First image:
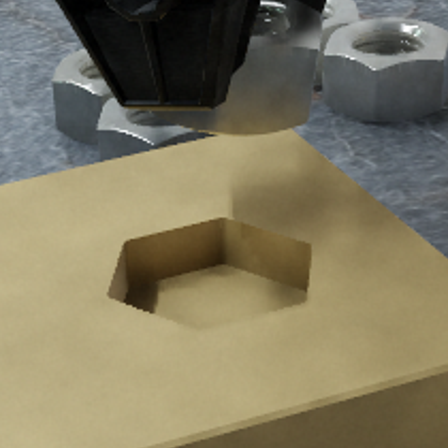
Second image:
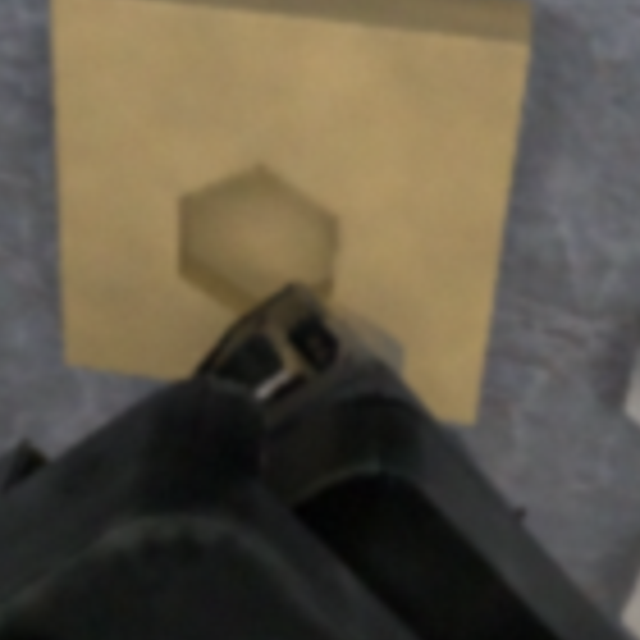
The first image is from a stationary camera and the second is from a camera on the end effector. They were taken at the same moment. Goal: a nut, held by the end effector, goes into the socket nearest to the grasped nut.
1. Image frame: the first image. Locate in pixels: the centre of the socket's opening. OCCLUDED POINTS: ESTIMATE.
(211, 270)
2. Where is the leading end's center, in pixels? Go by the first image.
(225, 102)
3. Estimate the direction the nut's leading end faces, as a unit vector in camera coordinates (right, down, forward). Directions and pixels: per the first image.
[-0.05, 0.83, 0.55]
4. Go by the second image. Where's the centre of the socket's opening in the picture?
(256, 247)
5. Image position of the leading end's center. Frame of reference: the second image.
(329, 362)
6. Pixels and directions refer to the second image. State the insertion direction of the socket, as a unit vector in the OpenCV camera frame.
[0.13, -0.42, 0.90]
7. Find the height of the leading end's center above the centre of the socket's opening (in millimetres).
16.3
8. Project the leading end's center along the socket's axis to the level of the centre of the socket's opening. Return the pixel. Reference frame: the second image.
(345, 308)
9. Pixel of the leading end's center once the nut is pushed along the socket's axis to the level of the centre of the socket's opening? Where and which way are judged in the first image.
(228, 207)
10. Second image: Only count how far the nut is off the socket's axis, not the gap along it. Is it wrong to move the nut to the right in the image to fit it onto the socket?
Yes
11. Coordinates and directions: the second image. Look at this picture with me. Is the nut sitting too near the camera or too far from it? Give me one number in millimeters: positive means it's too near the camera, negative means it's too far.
-5.2 mm
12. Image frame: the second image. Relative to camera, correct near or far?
Near
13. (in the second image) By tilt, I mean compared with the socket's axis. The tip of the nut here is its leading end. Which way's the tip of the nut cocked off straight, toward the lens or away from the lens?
Toward
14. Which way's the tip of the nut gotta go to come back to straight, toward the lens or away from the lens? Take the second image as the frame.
Away
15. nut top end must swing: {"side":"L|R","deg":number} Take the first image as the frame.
{"side":"L","deg":7.7}
